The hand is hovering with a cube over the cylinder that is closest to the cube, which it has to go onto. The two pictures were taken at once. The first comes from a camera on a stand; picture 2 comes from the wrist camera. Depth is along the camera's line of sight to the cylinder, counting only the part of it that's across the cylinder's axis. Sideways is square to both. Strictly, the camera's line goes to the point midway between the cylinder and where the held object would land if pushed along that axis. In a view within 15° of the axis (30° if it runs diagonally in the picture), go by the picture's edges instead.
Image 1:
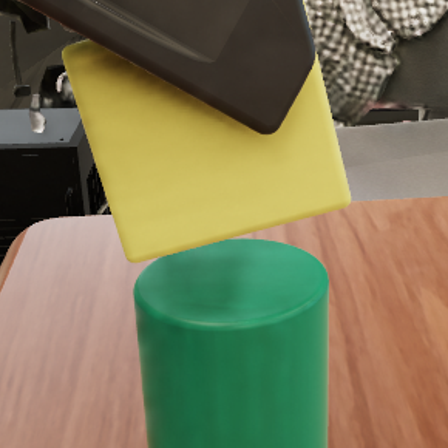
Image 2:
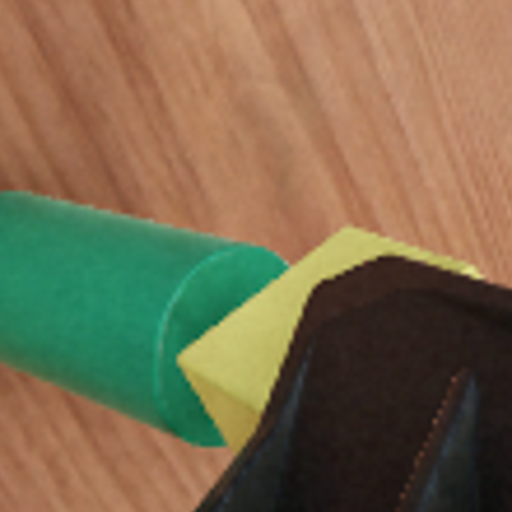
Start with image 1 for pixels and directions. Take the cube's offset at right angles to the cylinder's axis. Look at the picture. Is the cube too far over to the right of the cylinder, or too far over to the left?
right

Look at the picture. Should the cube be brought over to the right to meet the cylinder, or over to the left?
left

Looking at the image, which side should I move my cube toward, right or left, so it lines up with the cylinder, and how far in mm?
Left, 1.9 mm

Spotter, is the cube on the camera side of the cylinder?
Yes

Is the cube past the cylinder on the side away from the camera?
No

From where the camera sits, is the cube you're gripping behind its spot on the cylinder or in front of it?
In front

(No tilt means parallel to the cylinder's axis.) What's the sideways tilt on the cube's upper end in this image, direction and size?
Left, 13°

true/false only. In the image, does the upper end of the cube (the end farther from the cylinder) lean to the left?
true

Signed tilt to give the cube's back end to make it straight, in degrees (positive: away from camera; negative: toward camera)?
-9°

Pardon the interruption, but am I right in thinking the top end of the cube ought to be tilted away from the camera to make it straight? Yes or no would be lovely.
No
